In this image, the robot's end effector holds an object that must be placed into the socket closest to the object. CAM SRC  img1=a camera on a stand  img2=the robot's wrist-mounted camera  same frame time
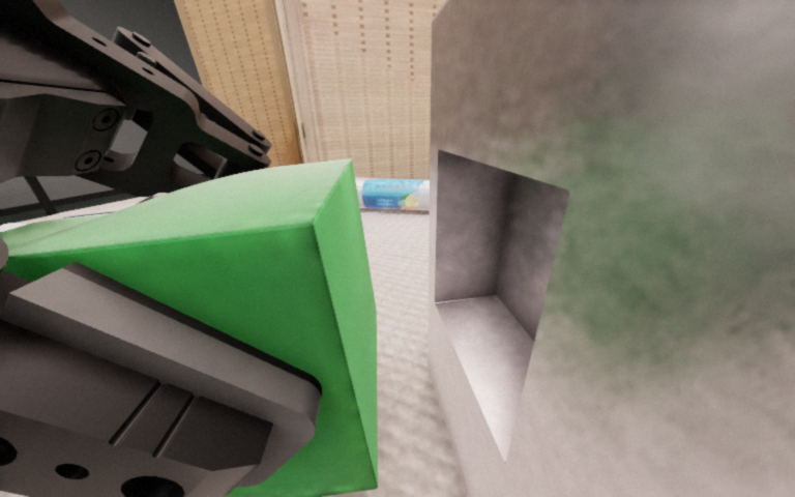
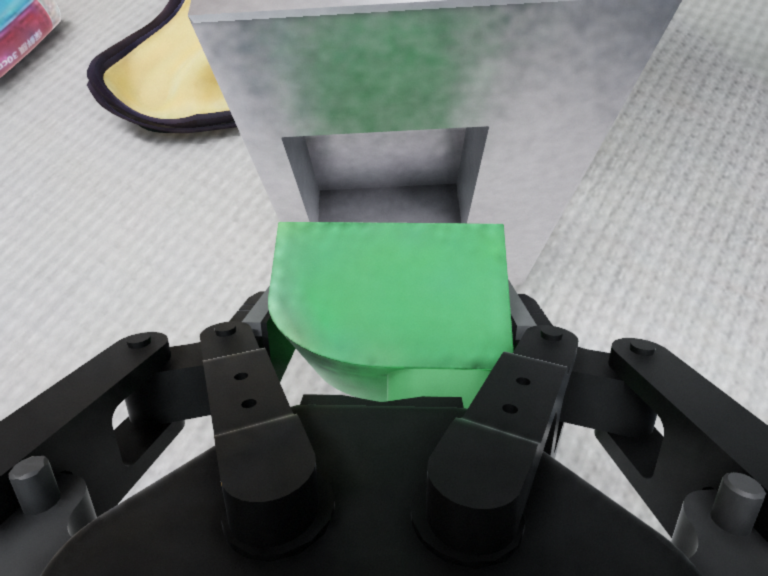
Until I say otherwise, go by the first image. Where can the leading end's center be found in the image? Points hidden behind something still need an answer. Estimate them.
(362, 292)

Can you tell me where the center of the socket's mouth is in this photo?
(465, 277)

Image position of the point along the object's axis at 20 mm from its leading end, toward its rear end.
(290, 300)

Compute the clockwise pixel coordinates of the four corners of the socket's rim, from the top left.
(438, 149), (570, 190), (505, 464), (434, 302)

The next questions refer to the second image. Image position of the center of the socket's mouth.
(387, 196)

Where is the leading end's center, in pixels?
(392, 269)

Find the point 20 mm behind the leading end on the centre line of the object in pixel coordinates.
(390, 325)

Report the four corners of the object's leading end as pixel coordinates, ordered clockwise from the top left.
(277, 221), (504, 223), (470, 302), (317, 300)

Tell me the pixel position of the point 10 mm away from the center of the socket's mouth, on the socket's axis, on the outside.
(388, 219)

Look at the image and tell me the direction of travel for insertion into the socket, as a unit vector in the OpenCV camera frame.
[-0.03, -0.91, 0.42]

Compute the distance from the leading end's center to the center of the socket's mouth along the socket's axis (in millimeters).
30

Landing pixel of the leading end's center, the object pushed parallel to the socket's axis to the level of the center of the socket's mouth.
(388, 197)

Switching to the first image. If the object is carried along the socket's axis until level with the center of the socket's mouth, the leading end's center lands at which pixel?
(465, 280)

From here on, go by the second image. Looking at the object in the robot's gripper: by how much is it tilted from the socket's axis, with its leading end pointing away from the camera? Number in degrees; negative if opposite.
-3

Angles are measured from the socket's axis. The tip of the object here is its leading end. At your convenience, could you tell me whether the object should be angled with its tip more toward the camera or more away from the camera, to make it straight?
Away

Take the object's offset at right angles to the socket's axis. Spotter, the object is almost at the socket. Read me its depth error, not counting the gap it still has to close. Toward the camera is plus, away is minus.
-1 mm

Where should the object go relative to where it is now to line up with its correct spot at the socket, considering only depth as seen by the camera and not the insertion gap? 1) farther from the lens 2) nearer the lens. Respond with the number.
2

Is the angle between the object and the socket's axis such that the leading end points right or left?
Right

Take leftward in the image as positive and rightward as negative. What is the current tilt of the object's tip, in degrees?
-4°

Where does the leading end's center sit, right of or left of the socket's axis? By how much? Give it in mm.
0 mm

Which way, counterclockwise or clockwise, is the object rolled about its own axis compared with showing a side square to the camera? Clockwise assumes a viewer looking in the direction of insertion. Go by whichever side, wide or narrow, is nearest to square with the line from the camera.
Counterclockwise

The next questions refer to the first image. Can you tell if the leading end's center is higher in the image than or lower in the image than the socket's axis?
Lower

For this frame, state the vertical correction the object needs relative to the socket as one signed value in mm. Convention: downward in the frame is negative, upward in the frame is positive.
+1 mm
